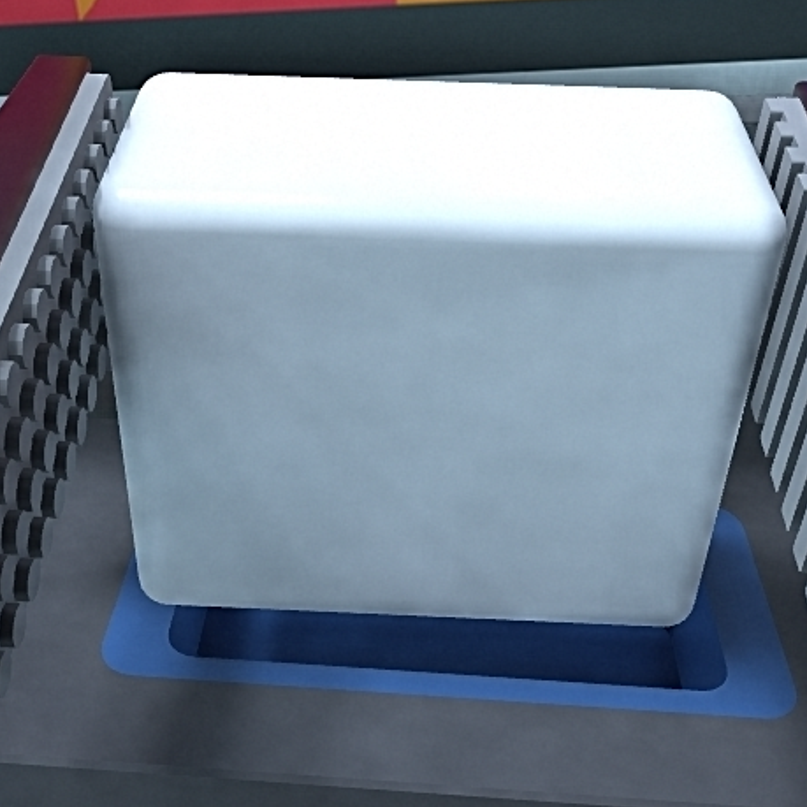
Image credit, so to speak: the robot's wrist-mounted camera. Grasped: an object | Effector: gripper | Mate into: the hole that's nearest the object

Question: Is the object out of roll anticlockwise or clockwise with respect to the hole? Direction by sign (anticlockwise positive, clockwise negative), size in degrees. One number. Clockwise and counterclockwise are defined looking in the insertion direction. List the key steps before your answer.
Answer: Across its leading end, its midline runs from [162, 526] to [669, 548]
Matched to the hole, that would run from [163, 522] to [670, 552]
So it's rolled about 1° anticlockwise
Answer: 1
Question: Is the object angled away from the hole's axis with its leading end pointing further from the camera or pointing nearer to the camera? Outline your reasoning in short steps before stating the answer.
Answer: Leading end at [414, 537]
50 mm back along its center line: [437, 138]
If it were straight, that would be at [442, 113]
The difference has a component of 21.8 px nearer to the camera
At about 3.95 px/mm, that's 21.8 / 3.95 = 5.5 mm
Its tail end leans asin(5.5 / 50) = 6° that way, so its leading end points further from the camera
Answer: further
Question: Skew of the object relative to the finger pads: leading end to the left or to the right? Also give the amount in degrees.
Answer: 0°
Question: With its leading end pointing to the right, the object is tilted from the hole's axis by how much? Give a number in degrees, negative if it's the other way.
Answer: 0
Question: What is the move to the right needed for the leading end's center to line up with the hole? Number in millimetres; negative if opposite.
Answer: 3.9
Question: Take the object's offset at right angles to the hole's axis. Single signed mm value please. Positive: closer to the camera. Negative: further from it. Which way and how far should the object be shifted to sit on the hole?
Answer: -2.4
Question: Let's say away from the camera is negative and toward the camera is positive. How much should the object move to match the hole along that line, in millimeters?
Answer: -2.4 mm
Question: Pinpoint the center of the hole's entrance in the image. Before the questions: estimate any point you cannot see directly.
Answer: [445, 581]
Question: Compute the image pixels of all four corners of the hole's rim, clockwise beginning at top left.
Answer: [207, 489], [687, 519], [733, 693], [162, 654]
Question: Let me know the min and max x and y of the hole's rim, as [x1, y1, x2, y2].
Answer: [162, 489, 733, 693]
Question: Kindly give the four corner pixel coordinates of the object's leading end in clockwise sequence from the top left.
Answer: [180, 451], [653, 471], [688, 637], [141, 612]
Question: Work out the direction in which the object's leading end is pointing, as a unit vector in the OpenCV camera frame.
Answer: [-0.02, 0.81, 0.58]
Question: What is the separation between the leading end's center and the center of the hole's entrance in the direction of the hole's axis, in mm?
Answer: 8.2
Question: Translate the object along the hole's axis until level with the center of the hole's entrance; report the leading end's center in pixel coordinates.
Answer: [411, 592]
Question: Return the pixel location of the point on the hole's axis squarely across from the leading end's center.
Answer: [450, 526]
